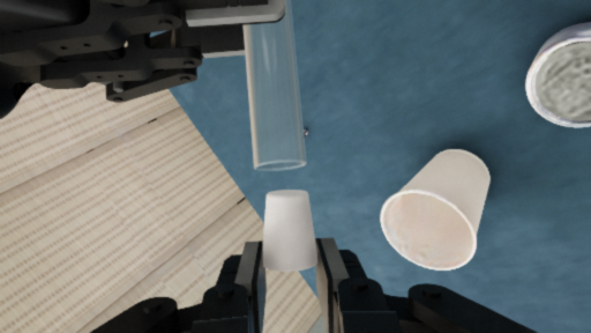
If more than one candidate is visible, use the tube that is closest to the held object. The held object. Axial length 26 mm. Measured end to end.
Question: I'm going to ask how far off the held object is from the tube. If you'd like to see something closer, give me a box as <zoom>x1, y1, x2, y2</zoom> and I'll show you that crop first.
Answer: <zoom>190, 130, 390, 330</zoom>
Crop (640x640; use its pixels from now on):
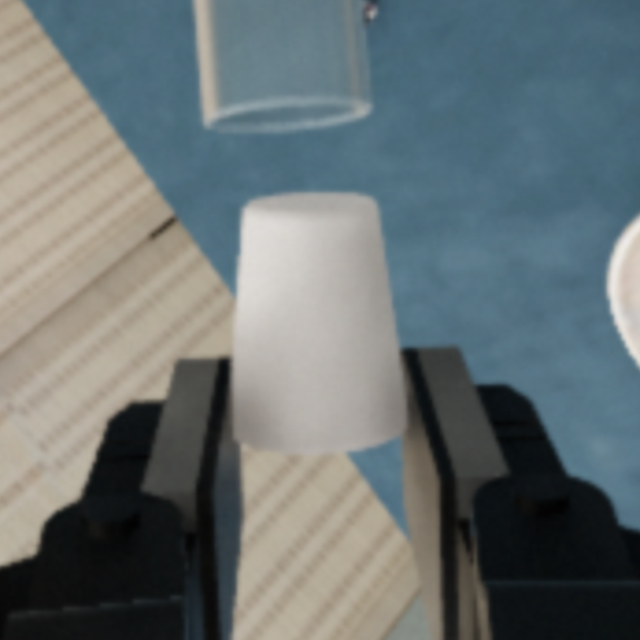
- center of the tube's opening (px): (288, 119)
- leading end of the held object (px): (310, 201)
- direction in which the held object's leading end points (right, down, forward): [-0.03, -1.00, -0.08]
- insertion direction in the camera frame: [-0.09, -0.98, 0.15]
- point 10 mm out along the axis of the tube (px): (295, 199)
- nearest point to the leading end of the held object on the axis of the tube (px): (296, 211)
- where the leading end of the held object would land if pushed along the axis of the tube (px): (301, 102)
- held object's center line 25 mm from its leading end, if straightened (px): (330, 426)
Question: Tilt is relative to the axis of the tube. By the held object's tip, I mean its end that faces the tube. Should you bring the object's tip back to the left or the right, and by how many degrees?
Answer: The left, 3°
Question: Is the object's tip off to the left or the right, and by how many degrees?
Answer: The right, 3°
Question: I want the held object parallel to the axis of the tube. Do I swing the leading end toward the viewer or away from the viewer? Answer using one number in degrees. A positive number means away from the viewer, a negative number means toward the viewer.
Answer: 13
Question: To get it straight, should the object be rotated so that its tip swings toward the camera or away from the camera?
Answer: Away from the camera
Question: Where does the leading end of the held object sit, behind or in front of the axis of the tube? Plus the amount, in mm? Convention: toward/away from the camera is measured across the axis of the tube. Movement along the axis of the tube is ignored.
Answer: Can't tell exactly from this view: probably between 23 mm in front and 10 mm in front. A closer look or another angle would help.
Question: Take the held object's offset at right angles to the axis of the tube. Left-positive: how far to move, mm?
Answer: 2 mm
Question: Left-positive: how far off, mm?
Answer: -2 mm
